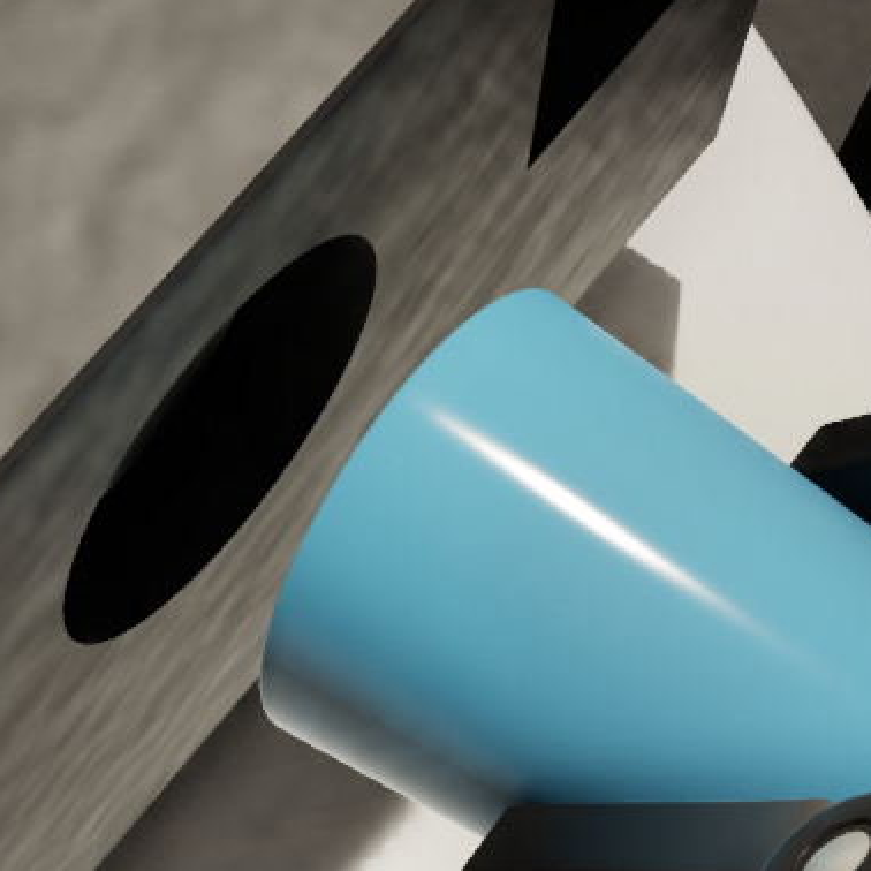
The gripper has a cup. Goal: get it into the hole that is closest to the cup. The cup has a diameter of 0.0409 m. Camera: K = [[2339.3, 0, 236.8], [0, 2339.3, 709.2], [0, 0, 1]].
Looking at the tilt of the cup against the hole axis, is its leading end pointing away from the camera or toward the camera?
away

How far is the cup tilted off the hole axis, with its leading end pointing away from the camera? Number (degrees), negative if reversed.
+6.0
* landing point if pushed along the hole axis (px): [244, 388]
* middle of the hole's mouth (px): [224, 445]
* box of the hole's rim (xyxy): [64, 236, 376, 644]
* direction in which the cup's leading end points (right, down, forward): [-0.78, -0.54, 0.32]
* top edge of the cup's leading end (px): [552, 296]
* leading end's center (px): [412, 512]
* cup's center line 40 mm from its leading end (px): [840, 781]

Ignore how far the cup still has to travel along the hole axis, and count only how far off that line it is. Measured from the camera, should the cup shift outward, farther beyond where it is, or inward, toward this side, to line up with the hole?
Outward

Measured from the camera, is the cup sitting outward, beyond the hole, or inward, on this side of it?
Inward
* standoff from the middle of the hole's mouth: 18 mm

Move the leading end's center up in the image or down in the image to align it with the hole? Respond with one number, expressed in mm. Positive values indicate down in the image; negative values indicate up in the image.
+5

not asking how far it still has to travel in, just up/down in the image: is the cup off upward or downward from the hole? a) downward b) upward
b
